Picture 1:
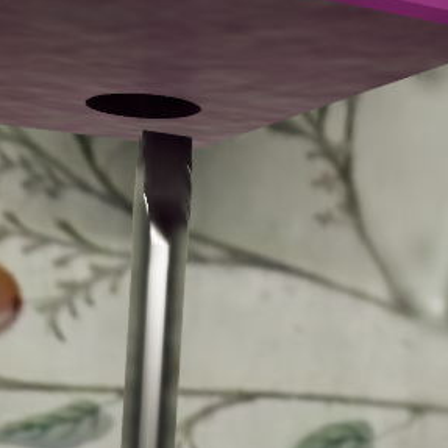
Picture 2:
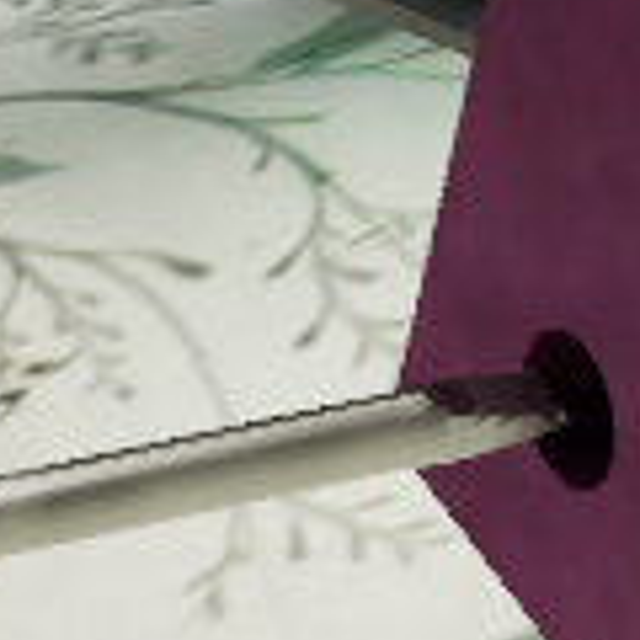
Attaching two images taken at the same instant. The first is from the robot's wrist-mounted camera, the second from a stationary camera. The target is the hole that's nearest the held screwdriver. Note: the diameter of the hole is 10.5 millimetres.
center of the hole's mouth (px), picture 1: (143, 106)
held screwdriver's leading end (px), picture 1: (166, 134)
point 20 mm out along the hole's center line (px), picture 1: (135, 328)
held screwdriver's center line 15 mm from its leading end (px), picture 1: (156, 304)
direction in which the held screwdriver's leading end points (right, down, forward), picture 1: [0.06, -1.00, -0.02]
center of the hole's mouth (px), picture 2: (568, 409)
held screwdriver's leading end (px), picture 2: (550, 397)
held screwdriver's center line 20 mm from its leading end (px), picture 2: (265, 459)
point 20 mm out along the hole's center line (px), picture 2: (291, 477)
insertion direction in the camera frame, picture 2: [0.88, -0.17, 0.45]
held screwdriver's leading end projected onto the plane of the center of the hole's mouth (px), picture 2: (587, 388)
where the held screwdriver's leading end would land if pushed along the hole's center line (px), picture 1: (167, 102)

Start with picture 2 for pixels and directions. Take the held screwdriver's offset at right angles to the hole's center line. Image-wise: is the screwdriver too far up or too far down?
Too far up

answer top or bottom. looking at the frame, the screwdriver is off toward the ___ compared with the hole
top

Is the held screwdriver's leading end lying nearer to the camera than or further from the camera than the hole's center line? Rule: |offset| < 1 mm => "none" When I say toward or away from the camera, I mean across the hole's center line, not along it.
nearer

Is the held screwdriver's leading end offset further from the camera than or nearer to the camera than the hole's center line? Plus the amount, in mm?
nearer, 2.9 mm

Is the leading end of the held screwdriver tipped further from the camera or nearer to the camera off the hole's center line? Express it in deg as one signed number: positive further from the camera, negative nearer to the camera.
-1

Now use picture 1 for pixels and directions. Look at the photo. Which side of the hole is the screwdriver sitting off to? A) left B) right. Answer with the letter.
B

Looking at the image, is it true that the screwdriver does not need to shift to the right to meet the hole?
Yes
